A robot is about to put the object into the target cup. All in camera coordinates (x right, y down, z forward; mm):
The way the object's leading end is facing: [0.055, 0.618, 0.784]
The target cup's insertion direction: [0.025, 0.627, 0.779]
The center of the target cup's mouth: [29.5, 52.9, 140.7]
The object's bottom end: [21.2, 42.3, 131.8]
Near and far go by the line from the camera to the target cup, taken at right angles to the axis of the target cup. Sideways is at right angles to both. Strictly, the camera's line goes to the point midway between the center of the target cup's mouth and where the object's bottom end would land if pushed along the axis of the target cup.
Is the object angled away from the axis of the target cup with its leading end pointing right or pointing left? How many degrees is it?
right, 1.4°
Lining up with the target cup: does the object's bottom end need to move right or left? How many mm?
right, 8.3 mm
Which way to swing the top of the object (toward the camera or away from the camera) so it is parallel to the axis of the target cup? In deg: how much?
away, 1.2°
